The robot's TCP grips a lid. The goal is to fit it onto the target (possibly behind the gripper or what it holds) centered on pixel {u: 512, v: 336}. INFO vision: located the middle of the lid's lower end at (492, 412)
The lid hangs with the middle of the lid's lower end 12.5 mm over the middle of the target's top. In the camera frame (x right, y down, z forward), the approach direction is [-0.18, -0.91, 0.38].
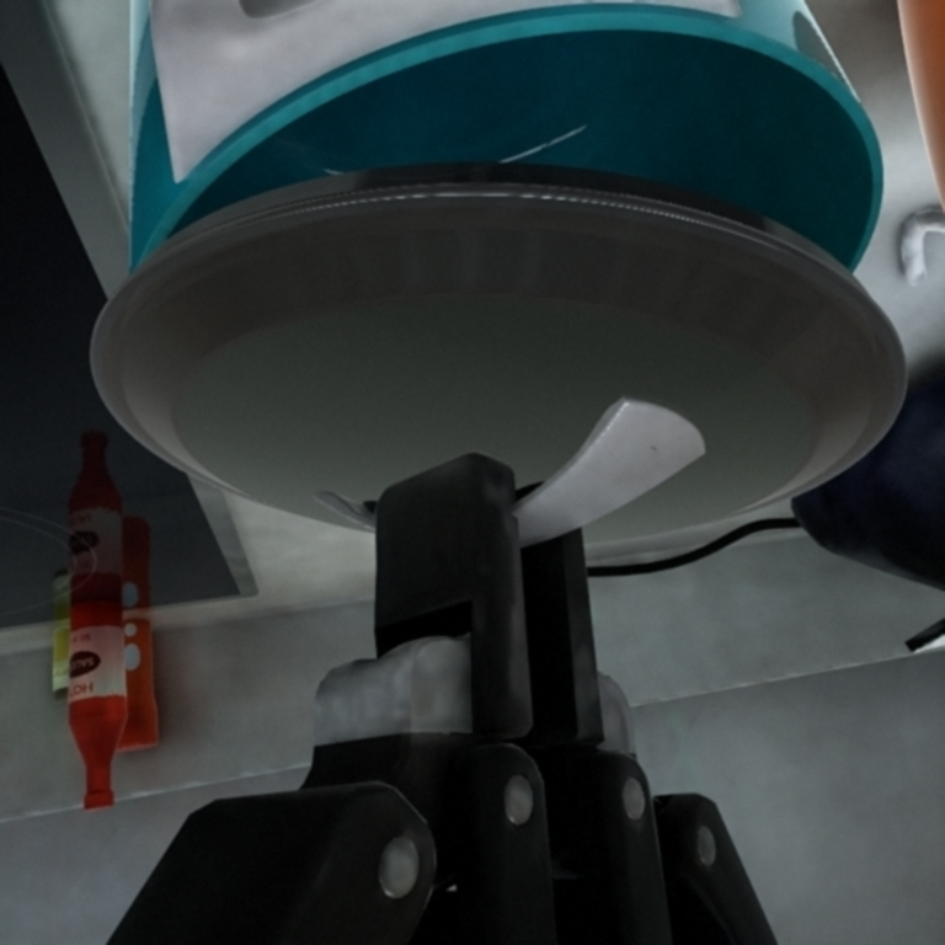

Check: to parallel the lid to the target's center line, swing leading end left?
yes

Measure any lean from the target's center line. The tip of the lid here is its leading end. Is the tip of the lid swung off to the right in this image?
Yes.

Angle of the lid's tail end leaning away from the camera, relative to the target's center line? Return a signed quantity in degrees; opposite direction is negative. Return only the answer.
0

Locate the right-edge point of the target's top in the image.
(870, 251)

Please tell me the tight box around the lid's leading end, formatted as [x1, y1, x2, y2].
[113, 161, 886, 519]

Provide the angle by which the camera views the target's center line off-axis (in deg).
59°

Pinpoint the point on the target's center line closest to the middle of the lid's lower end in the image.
(528, 405)

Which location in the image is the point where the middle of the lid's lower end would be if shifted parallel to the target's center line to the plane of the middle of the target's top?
(477, 343)

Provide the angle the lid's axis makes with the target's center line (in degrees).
13°
